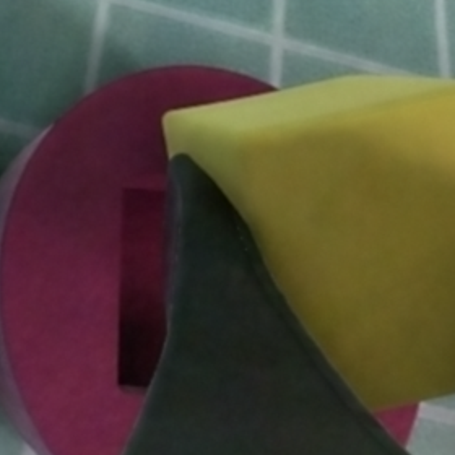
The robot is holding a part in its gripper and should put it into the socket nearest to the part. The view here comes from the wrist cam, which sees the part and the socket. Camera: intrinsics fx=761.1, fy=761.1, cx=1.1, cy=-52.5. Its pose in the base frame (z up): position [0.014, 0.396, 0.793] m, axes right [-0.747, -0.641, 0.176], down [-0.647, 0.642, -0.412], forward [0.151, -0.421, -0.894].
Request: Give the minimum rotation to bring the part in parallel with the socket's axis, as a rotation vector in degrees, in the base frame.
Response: [16, 6, 0]
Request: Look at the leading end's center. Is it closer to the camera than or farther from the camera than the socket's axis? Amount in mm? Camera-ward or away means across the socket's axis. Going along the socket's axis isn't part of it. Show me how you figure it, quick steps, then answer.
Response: Leading end at [280, 197], socket at [220, 283]
Gap along the axis ≈ 18.0 mm
Pushed straight in, it lands at [231, 209]
Its miss has a component of 27.4 px farther from the camera
Scale that way ≈ 5.14 px/mm
Offset = 27.4 / 5.14 = 5.3 mm
=> Farther, 5.3 mm
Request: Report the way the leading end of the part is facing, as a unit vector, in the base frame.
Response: [0.10, -0.28, -0.96]
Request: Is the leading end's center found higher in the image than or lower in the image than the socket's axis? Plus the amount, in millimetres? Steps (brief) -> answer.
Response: Leading end at [280, 197], socket at [220, 283]
Gap along the axis ≈ 18.0 mm
Pushed straight in, it lands at [231, 209]
Its miss has a component of 72.2 px up in the image
Scale that way ≈ 6.09 px/mm
Offset = 72.2 / 6.09 = 11.9 mm
=> Higher, 11.9 mm
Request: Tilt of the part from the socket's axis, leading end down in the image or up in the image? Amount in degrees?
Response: Up, 15°
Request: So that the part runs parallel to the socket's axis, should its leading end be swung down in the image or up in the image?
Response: Down
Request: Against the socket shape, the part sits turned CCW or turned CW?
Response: CCW
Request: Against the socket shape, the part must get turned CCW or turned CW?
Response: CW
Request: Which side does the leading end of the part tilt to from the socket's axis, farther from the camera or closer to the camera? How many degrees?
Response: Farther, 8°
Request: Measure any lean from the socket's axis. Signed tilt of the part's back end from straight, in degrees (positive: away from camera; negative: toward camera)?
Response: -8°
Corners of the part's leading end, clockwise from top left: [158, 108], [357, 74], [404, 288], [199, 329]
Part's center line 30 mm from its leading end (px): [385, 239]
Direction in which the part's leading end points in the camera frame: [-0.07, 0.15, 0.99]
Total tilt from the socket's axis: 17°
